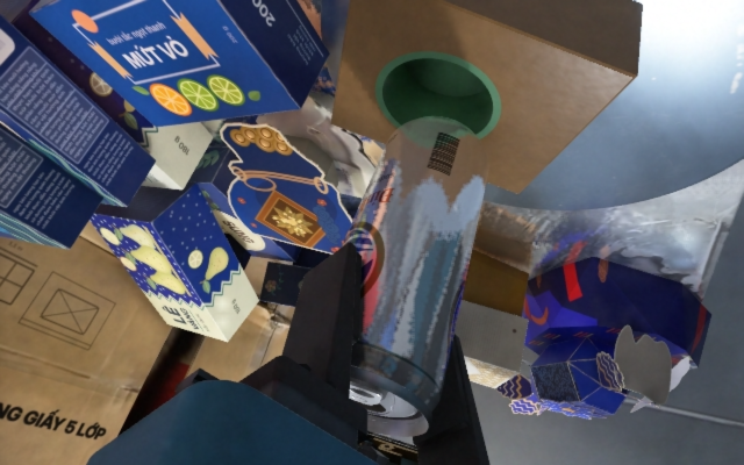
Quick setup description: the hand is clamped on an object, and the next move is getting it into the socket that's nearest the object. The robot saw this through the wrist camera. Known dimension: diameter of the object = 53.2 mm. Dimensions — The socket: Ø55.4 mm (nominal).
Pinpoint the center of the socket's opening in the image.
(436, 103)

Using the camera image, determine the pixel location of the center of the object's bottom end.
(438, 153)

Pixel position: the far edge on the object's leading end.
(428, 183)

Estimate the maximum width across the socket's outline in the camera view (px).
113 px

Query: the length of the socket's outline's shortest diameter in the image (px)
79 px

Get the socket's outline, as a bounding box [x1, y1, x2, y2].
[382, 58, 492, 141]

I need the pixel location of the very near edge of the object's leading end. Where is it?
(450, 117)

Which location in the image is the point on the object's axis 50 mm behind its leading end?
(415, 223)

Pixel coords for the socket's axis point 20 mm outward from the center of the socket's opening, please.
(426, 134)

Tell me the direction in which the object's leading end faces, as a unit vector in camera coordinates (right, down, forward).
[0.29, -0.74, 0.60]

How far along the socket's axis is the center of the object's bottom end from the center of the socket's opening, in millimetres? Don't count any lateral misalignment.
14.0 mm

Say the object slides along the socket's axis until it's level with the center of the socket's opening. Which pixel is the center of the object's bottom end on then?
(444, 132)

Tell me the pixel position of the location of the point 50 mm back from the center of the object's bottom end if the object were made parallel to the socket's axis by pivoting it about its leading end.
(413, 236)

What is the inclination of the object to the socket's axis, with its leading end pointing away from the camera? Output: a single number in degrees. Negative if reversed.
12.1

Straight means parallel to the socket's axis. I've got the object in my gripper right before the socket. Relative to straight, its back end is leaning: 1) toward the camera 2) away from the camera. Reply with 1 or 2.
1

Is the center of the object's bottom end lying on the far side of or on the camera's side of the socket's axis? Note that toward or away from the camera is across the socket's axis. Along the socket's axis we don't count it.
Far side

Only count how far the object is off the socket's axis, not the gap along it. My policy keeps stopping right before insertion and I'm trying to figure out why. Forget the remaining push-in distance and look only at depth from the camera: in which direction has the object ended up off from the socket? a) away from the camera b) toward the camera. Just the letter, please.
a

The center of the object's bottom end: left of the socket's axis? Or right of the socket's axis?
Right

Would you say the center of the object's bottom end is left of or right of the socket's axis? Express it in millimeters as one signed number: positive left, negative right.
-8.6
